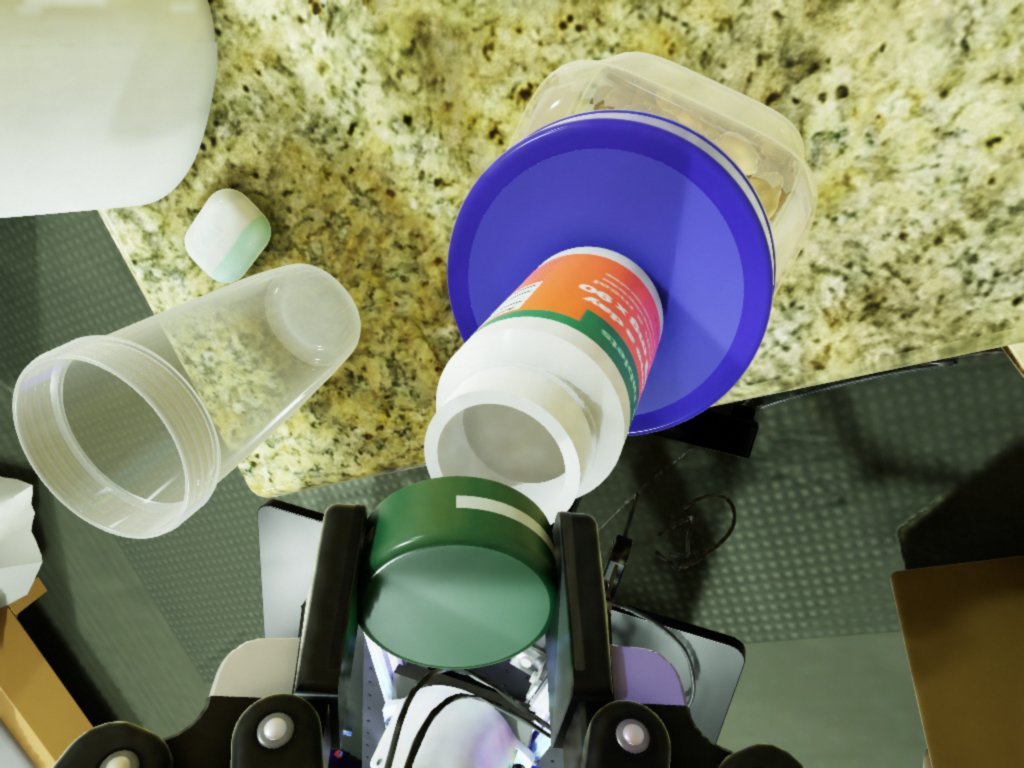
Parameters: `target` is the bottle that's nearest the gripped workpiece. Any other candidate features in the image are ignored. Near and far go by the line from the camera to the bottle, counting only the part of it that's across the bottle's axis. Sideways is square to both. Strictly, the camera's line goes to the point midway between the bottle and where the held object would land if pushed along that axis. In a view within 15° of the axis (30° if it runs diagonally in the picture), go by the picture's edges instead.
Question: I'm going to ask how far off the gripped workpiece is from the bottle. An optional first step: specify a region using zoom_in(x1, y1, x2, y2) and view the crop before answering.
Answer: zoom_in(240, 300, 690, 750)
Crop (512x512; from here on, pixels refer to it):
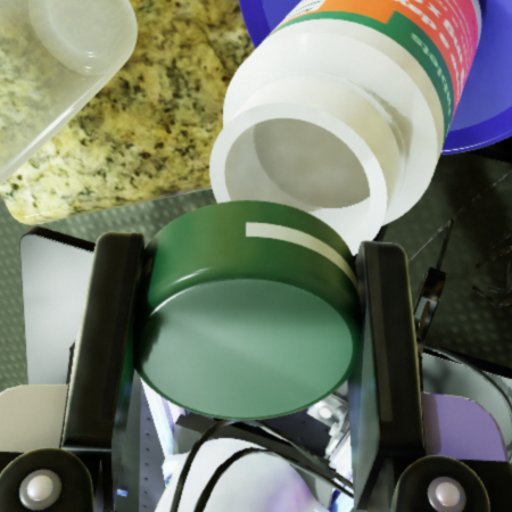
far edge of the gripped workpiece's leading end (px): (207, 348)
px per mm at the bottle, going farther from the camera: 4.0
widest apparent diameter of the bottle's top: 187 px
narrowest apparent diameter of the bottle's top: 150 px
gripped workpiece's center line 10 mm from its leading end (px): (247, 327)
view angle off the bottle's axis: 36 degrees
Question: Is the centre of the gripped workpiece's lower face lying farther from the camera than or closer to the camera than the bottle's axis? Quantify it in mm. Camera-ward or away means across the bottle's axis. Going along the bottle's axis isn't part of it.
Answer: 2.4 mm farther
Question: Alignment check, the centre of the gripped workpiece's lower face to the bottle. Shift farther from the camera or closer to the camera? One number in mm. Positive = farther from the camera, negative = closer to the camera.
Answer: -2.4
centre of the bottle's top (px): (295, 187)
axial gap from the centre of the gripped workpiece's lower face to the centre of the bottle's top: 28.2 mm
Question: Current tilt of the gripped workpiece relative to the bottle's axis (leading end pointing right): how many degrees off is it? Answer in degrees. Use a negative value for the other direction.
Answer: -22
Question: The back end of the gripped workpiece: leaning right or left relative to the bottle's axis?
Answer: right
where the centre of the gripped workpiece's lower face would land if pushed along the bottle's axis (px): (297, 199)
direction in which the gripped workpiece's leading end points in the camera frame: [-0.05, -0.57, 0.82]
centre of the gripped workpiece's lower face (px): (247, 282)
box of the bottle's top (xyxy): [209, 102, 387, 265]
